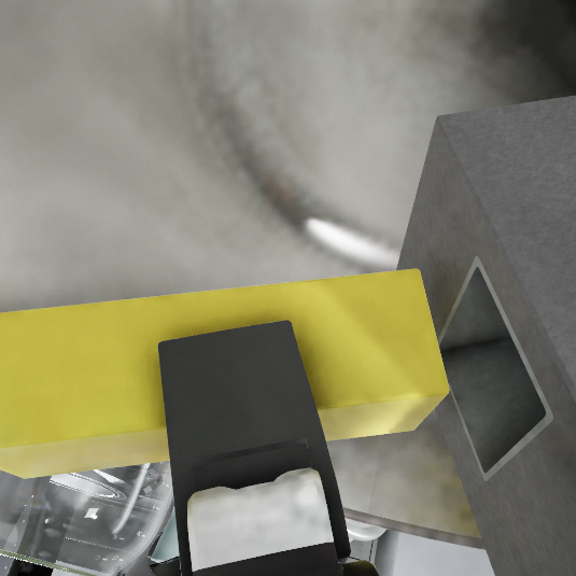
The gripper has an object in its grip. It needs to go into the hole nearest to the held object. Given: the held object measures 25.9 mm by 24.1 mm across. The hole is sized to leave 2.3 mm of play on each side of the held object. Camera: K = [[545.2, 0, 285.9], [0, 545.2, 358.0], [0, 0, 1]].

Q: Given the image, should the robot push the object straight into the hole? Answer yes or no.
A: No. Swing the object's rear end 4° toward the bottom of the picture, pivoting on its leading end. Twist it 7° counterclockwise, as seen from its rear end. Shift the object 6.2 mm toward the bottom of the picture and 5.3 mm to the near side. Then slide it straight in.
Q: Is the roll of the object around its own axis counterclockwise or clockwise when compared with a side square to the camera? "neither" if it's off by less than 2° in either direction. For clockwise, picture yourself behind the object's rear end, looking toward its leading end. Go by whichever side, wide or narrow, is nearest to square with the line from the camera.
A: Counterclockwise
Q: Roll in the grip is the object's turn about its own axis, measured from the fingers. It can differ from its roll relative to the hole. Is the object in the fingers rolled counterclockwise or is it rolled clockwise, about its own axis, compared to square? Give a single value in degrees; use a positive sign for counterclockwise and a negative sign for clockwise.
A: -7
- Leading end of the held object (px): [417, 354]
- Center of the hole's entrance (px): [481, 376]
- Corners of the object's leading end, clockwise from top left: [420, 266], [451, 392], [415, 431], [392, 326]
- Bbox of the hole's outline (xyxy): [437, 264, 547, 474]
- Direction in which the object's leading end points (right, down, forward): [0.99, -0.11, 0.06]
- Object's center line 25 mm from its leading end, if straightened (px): [291, 378]
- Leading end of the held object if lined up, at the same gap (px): [433, 385]
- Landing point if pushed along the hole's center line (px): [463, 346]
